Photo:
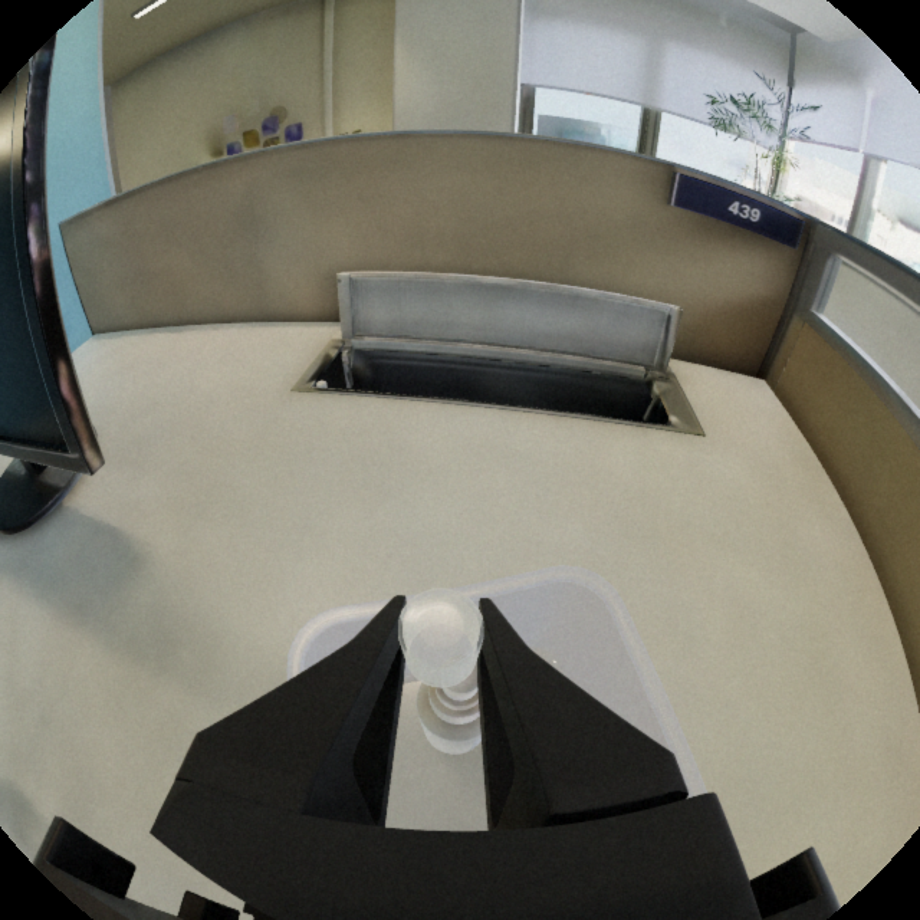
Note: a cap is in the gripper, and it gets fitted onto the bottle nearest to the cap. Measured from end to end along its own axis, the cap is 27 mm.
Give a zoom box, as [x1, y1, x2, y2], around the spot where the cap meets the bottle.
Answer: [370, 580, 530, 740]
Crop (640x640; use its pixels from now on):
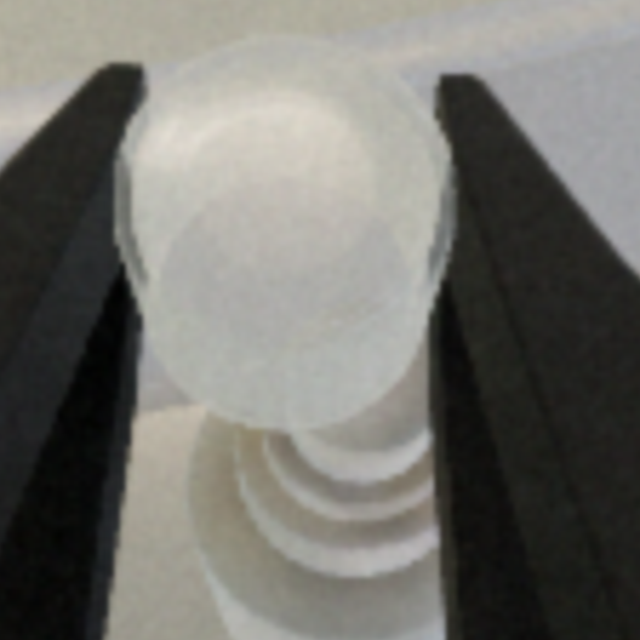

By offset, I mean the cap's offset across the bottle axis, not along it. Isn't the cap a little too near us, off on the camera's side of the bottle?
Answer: No

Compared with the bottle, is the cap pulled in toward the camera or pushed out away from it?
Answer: Pushed out

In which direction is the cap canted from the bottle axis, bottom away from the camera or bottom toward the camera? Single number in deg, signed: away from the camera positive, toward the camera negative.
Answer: 3.6

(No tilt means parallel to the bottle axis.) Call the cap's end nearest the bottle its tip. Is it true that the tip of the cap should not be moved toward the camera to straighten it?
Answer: No

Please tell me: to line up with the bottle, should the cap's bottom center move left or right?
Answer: right
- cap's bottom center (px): x=285, y=296
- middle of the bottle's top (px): x=366, y=371
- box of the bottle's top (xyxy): [284, 297, 449, 448]
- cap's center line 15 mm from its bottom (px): x=284, y=240
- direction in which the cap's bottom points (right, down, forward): [-0.04, 0.68, 0.74]
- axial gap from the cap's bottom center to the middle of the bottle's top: 13 mm
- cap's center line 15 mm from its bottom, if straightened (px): x=283, y=227
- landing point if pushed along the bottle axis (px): x=286, y=346
